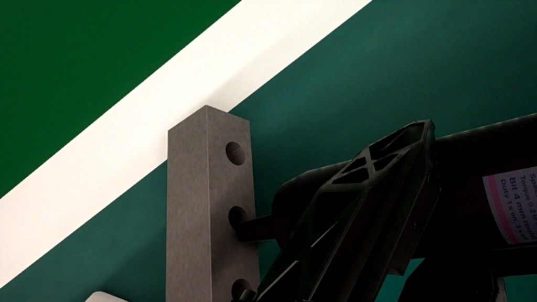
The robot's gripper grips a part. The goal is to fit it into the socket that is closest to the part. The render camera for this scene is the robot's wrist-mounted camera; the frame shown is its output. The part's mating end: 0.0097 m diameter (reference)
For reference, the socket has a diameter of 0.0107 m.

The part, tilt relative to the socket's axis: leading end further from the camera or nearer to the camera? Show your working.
Leading end at (242, 232)
50 mm back along its center line: (354, 212)
If it were straight, that would be at (342, 193)
The difference has a component of 5.0 px further from the camera
At about 1.7 px/mm, that's 5.0 / 1.7 = 2.9 mm
Its tail end leans asin(2.9 / 50) = 3° that way, so its leading end points nearer to the camera
=> nearer
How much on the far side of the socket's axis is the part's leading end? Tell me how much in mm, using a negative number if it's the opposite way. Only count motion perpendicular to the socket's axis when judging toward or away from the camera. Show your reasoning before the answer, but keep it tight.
Leading end at (242, 232), socket at (238, 219)
Gap along the axis ≈ 1.4 mm
Pushed straight in, it lands at (240, 233)
Its miss has a component of 3.6 px nearer to the camera
Scale that way ≈ 1.84 px/mm
Offset = 3.6 / 1.84 = 2.0 mm
=> -2.0
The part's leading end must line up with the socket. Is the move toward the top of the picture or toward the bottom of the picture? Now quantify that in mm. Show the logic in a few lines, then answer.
Leading end at (242, 232), socket at (238, 219)
Gap along the axis ≈ 1.4 mm
Pushed straight in, it lands at (240, 233)
Its miss has a component of 13.8 px toward the bottom of the picture
Scale that way ≈ 2.56 px/mm
Offset = 13.8 / 2.56 = 5.4 mm
=> up, 5.4 mm
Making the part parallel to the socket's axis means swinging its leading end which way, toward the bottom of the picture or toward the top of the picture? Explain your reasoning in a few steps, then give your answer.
Leading end at (242, 232)
50 mm back along its center line: (354, 212)
If it were straight, that would be at (342, 193)
The difference has a component of 22.1 px toward the bottom of the picture
At about 3.08 px/mm, that's 22.1 / 3.08 = 7.2 mm
Its tail end leans asin(7.2 / 50) = 8° that way, so its leading end points toward the top of the picture
=> down
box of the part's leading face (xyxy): [235, 221, 249, 242]
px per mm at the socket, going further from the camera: 1.8
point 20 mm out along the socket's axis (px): (273, 204)
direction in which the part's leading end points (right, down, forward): [-0.77, 0.23, 0.60]
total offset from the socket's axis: 5.7 mm
